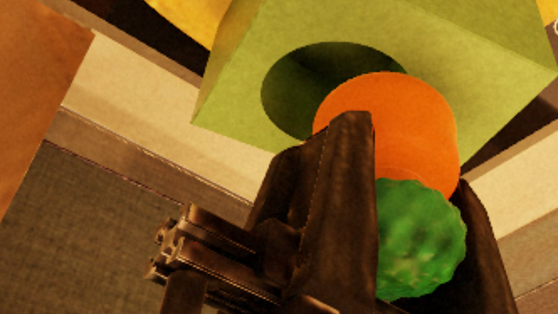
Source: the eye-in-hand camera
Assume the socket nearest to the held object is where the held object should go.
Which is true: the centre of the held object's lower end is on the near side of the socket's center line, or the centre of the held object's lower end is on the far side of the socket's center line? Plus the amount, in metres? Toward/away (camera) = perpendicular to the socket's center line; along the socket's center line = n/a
0.0047 m to the far side
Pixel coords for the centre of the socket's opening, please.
(338, 99)
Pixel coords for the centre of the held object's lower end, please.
(383, 115)
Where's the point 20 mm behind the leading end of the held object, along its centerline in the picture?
(385, 176)
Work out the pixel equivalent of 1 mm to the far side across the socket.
2.7
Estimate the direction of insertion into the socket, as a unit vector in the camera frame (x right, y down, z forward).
[0.01, -0.64, 0.77]
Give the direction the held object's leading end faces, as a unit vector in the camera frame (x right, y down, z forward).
[0.00, -0.63, 0.78]
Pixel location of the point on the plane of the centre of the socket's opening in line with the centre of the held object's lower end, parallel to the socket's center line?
(383, 112)
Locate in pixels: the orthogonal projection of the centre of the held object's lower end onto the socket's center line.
(337, 102)
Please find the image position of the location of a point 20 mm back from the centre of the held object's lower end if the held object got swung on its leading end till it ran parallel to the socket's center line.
(385, 177)
